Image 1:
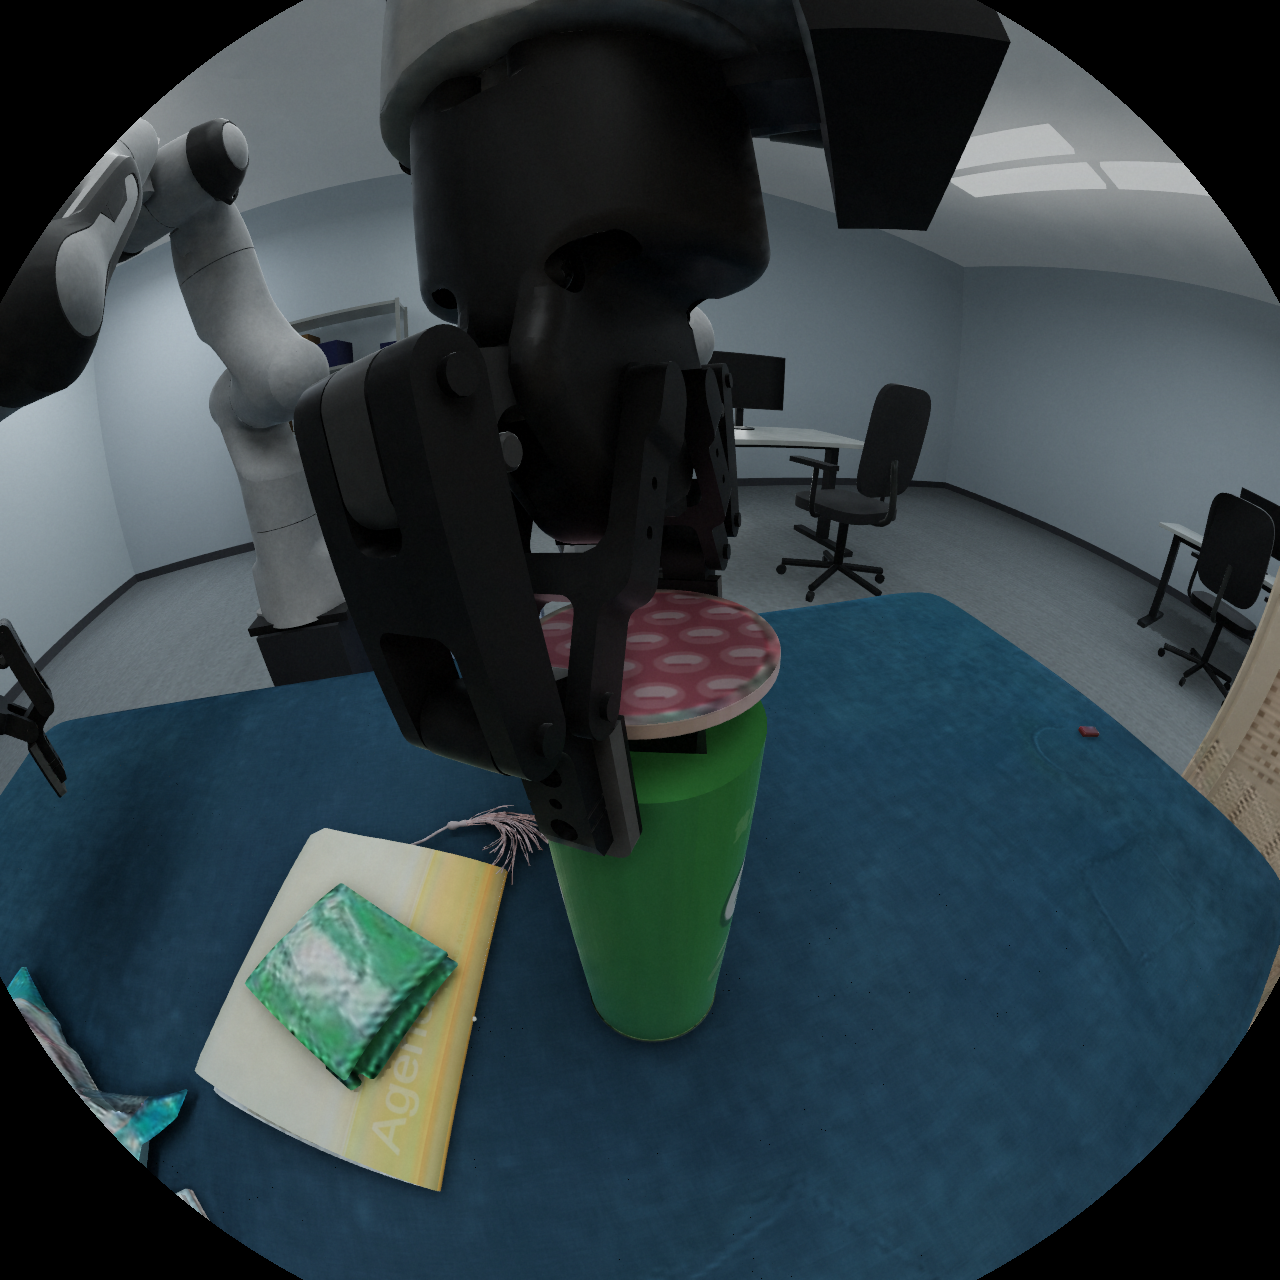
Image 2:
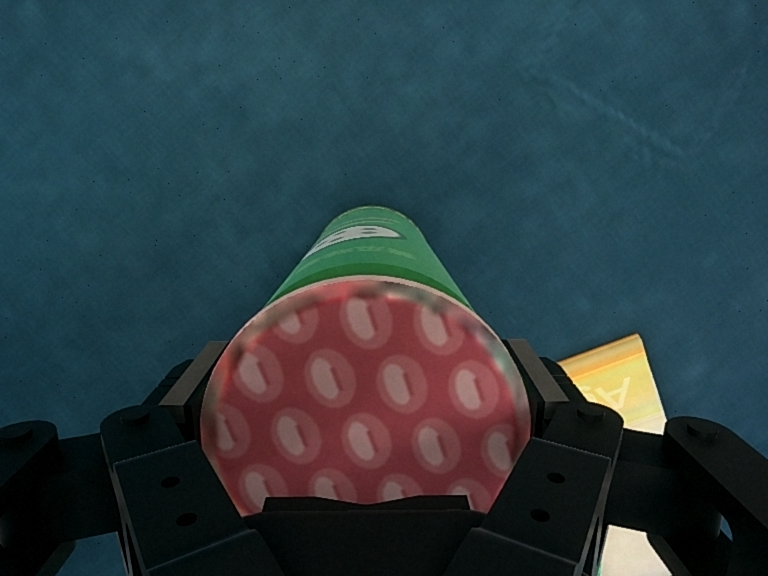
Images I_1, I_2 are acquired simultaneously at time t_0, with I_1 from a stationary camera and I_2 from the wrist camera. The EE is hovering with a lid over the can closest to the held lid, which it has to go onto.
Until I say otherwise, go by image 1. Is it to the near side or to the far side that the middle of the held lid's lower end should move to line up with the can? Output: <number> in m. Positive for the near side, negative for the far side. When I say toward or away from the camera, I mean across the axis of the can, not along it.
0.0004
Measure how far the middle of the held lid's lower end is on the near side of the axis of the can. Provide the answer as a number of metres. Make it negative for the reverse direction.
-0.0004
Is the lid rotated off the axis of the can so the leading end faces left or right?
right
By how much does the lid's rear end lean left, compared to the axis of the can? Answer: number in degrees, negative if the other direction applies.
3.5
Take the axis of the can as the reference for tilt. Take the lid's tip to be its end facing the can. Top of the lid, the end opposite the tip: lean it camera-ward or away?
Camera-ward
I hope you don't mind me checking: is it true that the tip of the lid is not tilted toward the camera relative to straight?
No
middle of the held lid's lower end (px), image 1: [644, 654]
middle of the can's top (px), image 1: [645, 711]
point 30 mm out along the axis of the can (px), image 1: [645, 615]
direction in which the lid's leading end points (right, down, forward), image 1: [0.06, 0.88, 0.47]
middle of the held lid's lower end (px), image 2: [366, 431]
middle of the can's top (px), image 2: [367, 398]
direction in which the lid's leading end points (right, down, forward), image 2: [-0.02, -0.24, 0.97]
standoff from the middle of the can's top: 0.0185 m
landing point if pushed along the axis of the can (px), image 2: [366, 400]
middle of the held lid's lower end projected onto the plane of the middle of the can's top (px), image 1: [643, 710]
